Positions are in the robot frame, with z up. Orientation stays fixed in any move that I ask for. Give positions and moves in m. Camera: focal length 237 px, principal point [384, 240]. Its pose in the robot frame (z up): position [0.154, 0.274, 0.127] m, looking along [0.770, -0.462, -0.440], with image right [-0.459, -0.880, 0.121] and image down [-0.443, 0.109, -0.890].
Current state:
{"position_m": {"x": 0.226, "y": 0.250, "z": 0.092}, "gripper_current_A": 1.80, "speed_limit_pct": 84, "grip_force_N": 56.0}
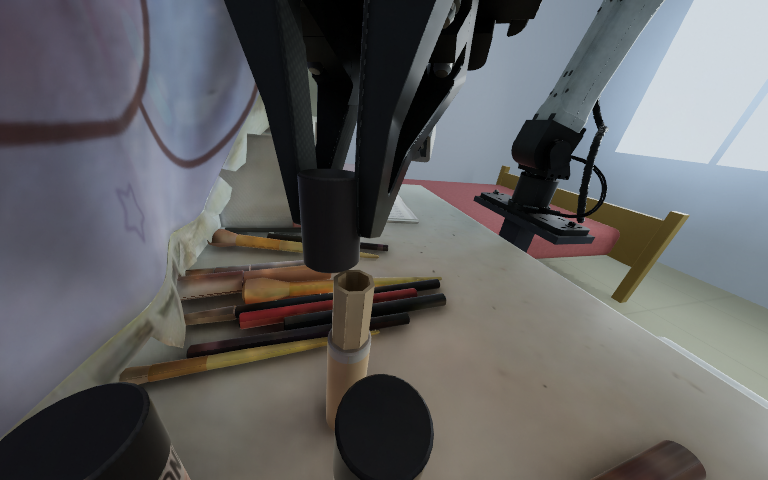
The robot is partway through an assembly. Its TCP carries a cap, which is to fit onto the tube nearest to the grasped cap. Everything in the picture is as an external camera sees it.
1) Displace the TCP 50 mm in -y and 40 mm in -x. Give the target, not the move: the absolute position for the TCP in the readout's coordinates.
{"x": 0.186, "y": 0.200, "z": 0.092}
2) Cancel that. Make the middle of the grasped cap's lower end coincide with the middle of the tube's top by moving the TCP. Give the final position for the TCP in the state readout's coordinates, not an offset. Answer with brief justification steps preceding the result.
Now at {"x": 0.226, "y": 0.250, "z": 0.092}
Move by {"x": -0.008, "y": -0.005, "z": -0.005}
x: 0.226 - 0.008 = 0.218
y: 0.250 - 0.005 = 0.245
z: 0.092 - 0.005 = 0.087
Answer: {"x": 0.218, "y": 0.245, "z": 0.087}
